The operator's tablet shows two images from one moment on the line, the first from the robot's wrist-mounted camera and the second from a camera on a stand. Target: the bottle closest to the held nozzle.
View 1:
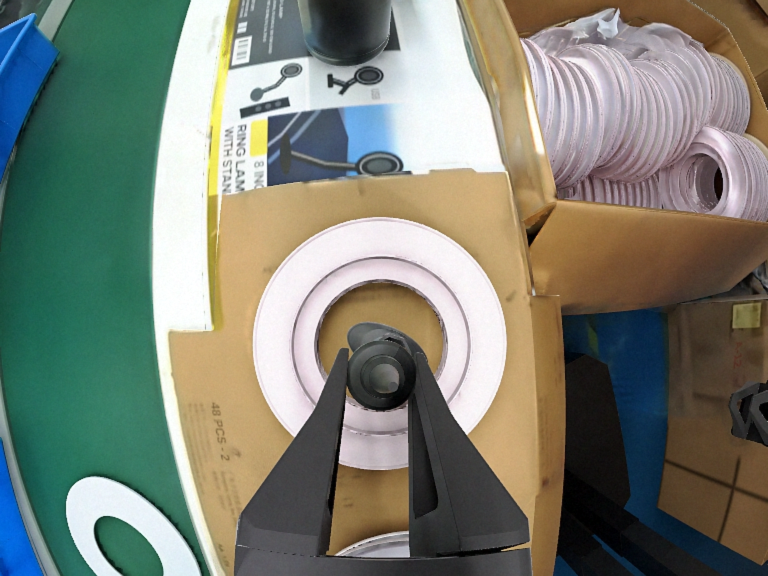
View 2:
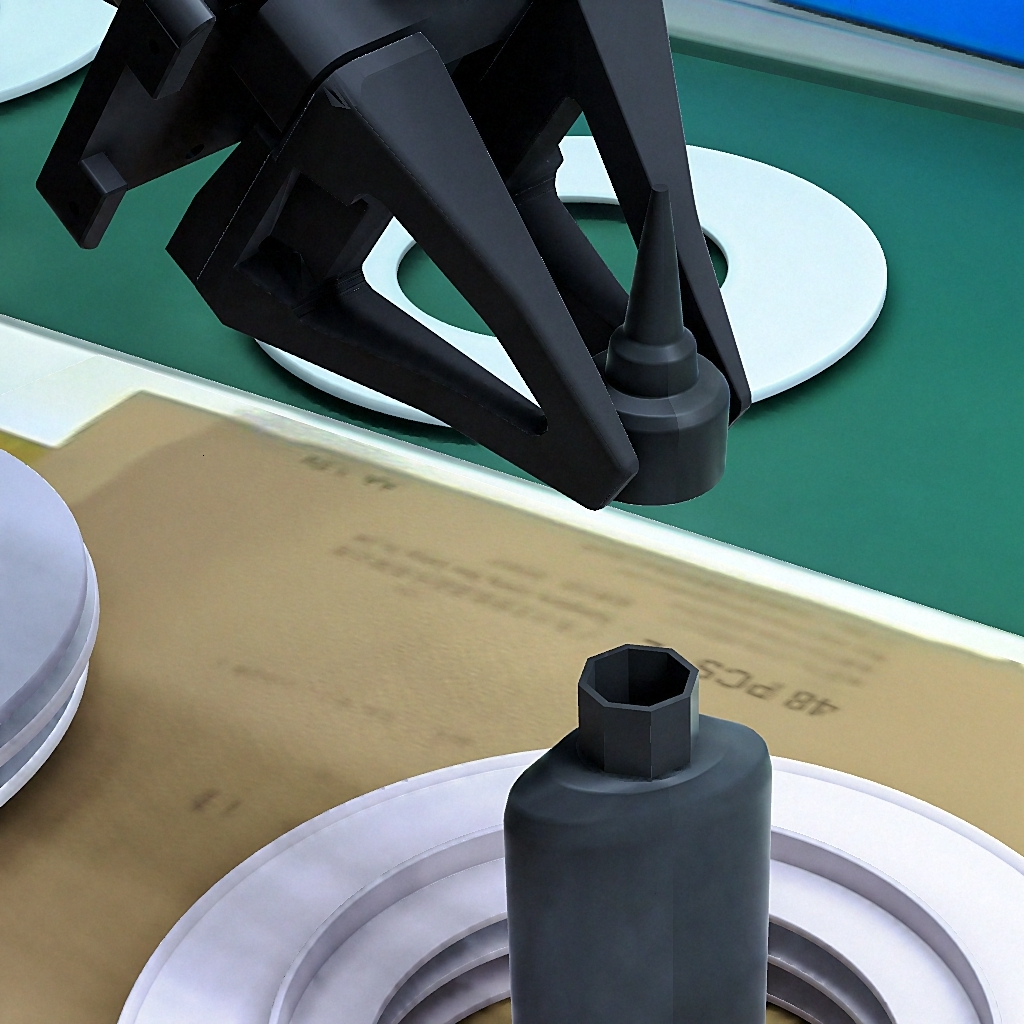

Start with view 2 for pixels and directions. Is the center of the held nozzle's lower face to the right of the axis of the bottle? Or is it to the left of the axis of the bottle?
Right
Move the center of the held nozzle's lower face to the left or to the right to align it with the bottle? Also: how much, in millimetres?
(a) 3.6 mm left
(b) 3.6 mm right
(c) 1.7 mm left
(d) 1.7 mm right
c
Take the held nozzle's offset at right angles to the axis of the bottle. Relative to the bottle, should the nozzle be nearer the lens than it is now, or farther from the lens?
Nearer
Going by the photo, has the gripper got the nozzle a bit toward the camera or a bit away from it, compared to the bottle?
A bit away from the camera, 8.2 mm.
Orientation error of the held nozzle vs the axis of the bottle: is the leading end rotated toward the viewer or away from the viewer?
Away
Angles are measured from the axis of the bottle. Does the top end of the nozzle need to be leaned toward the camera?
No
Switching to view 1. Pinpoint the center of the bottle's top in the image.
[390, 354]
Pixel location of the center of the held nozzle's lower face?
[378, 373]
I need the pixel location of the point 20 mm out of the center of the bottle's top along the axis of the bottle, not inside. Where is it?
[394, 358]
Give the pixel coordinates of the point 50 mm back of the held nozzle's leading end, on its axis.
[392, 386]
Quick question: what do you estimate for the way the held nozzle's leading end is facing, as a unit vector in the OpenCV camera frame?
[-0.08, 0.17, 0.98]
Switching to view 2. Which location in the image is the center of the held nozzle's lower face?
[647, 462]
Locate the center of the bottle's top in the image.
[638, 677]
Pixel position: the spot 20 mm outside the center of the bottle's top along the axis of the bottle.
[638, 577]
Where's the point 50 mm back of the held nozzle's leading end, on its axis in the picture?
[659, 198]
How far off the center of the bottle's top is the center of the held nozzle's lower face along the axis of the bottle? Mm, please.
37.5 mm
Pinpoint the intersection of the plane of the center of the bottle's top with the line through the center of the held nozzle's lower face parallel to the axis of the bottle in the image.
[648, 650]
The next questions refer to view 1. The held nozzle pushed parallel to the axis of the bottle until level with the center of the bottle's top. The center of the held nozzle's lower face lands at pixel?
[375, 362]
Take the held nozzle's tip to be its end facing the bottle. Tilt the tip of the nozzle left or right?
Right
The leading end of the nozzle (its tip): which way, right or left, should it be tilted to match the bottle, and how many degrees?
Right, 1.7°
